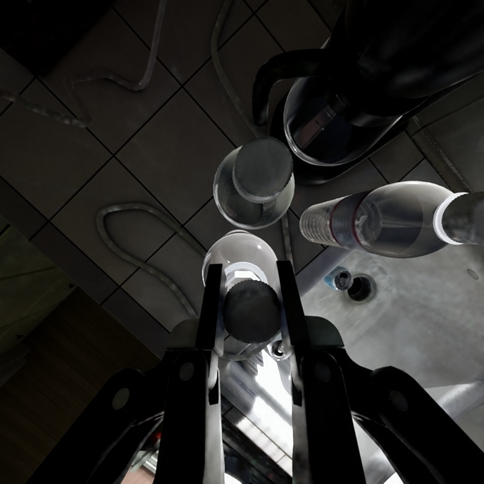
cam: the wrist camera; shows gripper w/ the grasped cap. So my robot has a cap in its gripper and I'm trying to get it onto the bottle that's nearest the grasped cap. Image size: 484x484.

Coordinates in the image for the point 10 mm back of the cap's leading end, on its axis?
(252, 317)
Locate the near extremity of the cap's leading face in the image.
(247, 279)
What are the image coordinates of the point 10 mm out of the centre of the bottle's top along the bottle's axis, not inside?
(244, 304)
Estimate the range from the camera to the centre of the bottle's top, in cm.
9.3 cm
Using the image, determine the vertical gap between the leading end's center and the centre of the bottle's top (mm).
2 mm
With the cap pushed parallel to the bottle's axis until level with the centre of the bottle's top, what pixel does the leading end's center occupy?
(251, 303)
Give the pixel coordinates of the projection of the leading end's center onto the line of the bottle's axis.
(243, 297)
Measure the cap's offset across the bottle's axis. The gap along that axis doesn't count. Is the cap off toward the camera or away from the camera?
away from the camera
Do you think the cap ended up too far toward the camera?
No
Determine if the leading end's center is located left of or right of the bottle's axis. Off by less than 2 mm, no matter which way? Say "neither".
Right
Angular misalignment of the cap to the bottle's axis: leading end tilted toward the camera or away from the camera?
Toward
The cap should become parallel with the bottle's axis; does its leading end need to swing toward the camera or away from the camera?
Away
